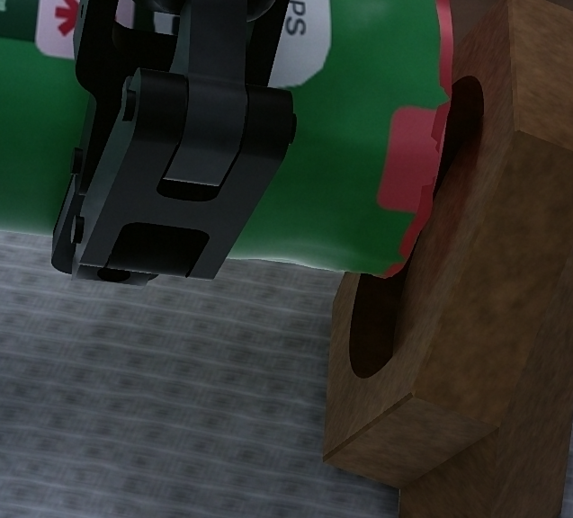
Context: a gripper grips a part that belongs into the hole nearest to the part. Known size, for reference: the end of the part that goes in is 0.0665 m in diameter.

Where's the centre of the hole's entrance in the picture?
(413, 226)

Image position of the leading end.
(410, 125)

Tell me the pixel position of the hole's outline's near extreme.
(451, 245)

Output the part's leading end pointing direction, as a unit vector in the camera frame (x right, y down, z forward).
[0.97, 0.12, 0.22]

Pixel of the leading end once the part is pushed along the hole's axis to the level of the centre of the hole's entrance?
(443, 138)

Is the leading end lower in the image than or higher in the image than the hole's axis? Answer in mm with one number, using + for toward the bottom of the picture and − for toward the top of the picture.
-20.0

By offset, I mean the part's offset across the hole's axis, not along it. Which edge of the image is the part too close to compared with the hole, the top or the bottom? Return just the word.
top

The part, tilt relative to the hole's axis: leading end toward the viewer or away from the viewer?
Away

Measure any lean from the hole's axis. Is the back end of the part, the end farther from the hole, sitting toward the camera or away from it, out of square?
Toward the camera

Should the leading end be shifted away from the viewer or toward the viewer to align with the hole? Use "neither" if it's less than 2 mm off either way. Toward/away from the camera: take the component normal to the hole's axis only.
Toward

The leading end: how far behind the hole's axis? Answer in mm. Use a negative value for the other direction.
2.8

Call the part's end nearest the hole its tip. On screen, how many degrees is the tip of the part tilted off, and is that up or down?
13°, up

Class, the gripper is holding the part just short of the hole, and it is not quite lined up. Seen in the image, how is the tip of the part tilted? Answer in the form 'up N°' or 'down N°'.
up 13°
